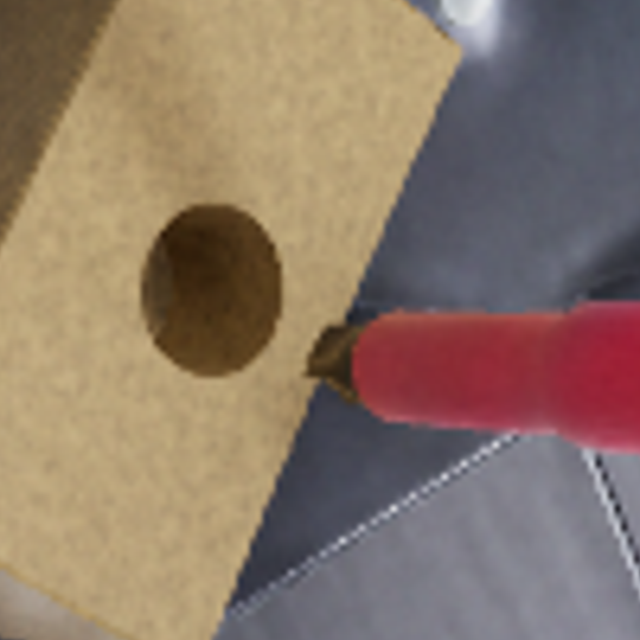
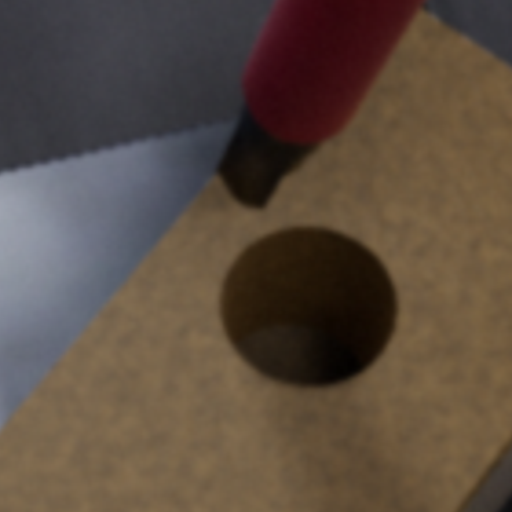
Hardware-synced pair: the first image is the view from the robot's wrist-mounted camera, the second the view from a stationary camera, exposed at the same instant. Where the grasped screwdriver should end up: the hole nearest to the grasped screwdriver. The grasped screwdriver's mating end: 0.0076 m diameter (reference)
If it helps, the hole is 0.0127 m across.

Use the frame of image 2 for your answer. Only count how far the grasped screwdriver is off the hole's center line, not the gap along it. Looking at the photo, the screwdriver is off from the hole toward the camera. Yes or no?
No
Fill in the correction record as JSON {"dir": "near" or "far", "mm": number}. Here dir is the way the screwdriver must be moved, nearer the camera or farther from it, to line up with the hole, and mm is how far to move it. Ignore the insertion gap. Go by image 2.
{"dir": "near", "mm": 5}
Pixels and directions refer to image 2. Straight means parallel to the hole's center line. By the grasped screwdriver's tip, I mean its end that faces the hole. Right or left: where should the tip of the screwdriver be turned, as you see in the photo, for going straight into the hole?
right
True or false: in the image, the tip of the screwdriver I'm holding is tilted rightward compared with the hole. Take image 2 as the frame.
False
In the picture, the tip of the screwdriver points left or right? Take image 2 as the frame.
left
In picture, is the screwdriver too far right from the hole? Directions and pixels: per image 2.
No
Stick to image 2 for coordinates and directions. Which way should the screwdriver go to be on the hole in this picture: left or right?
right
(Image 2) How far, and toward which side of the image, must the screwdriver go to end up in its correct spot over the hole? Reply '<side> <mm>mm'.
right 6mm
